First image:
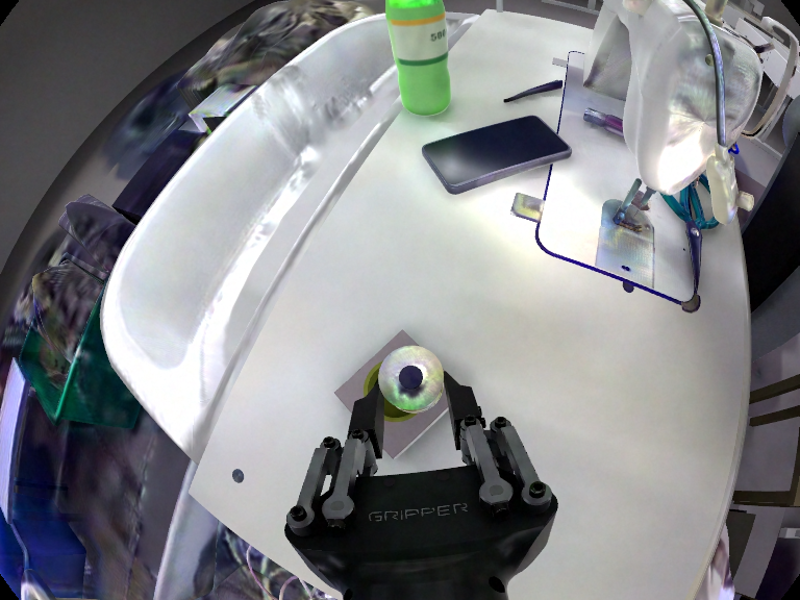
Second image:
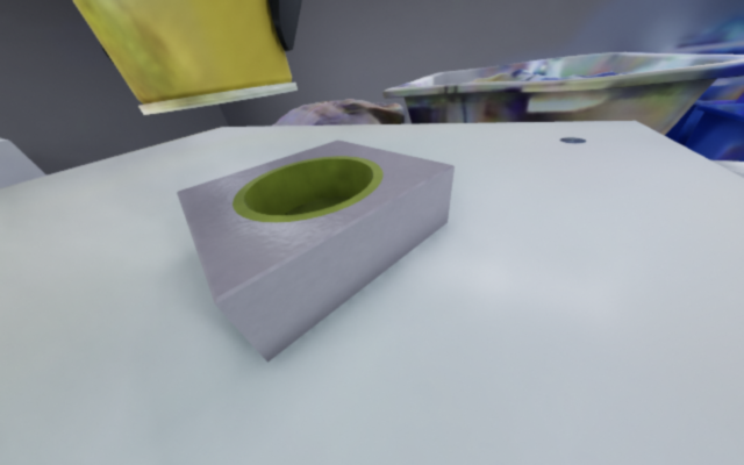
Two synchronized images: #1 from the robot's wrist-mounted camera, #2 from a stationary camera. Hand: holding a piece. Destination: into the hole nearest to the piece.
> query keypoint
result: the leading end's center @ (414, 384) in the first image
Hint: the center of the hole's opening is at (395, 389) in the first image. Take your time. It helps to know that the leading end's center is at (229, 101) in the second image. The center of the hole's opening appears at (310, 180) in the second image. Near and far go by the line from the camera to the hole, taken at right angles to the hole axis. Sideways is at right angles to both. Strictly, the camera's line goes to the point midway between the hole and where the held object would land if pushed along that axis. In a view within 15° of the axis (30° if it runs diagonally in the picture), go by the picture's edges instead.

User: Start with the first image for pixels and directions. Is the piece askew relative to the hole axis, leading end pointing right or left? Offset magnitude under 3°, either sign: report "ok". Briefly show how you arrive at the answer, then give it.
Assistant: Leading end at (414, 384)
20 mm back along its center line: (412, 379)
If it were straight, that would be at (411, 379)
The difference has a component of 0.7 px right
At about 1.68 px/mm, that's 0.7 / 1.68 = 0.4 mm
Its back end leans asin(0.4 / 20) = 1° that way, so its leading end points left
Final answer: ok
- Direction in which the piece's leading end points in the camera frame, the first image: [0.12, 0.40, 0.91]
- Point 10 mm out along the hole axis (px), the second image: (301, 150)
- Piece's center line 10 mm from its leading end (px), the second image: (208, 54)
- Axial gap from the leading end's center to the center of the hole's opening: 24.5 mm
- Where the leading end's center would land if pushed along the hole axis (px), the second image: (265, 183)
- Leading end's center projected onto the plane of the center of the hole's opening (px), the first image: (418, 390)

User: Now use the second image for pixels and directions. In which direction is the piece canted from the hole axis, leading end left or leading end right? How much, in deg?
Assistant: 1° right
